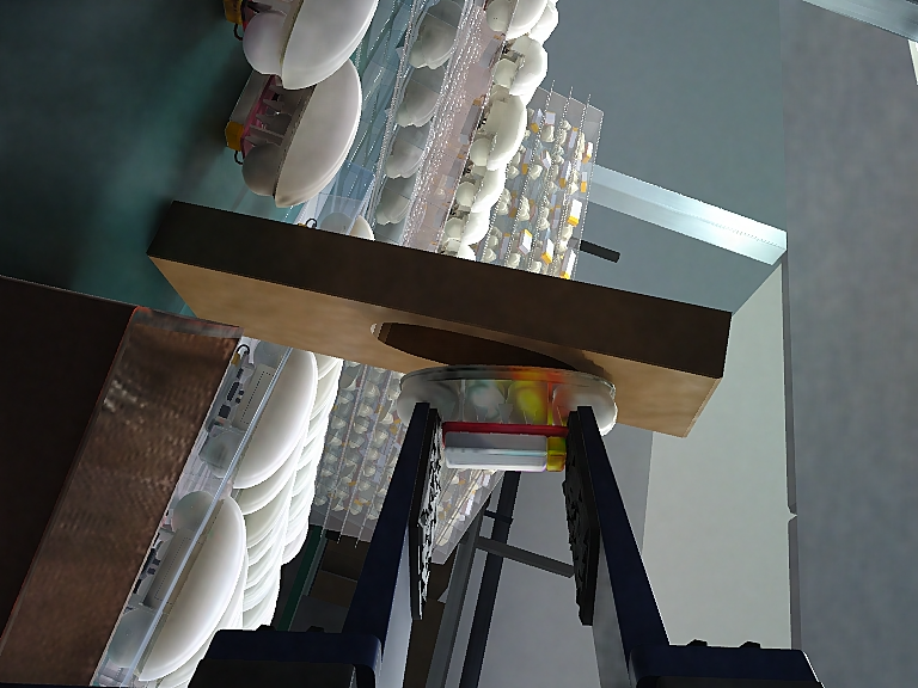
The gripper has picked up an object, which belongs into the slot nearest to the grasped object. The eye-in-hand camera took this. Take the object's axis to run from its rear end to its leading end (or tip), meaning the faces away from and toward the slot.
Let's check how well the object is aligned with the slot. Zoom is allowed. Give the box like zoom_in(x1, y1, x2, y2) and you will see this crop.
zoom_in(370, 70, 870, 570)
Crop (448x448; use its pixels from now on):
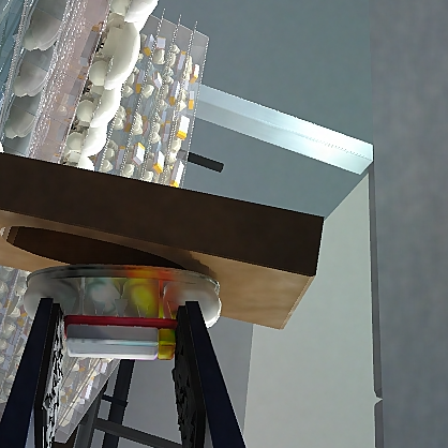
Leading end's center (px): (121, 285)
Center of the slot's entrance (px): (92, 254)
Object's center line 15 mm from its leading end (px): (120, 326)
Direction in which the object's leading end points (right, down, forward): [0.07, -0.78, 0.62]
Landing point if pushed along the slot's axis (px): (128, 259)
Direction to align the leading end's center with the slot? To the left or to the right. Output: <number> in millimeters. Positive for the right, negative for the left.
-12
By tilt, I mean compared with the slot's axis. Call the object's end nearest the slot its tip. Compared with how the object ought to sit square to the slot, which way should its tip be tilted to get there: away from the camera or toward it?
Toward it
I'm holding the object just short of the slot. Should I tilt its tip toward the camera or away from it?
Toward the camera.
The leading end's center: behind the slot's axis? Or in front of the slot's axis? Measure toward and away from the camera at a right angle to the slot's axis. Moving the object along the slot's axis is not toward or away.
In front
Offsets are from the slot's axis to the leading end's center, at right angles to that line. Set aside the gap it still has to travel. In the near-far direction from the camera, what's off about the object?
It's too near the camera.
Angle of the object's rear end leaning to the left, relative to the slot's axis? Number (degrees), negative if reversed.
-10.4
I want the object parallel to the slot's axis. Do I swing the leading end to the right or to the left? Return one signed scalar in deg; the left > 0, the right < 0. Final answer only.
-10.4
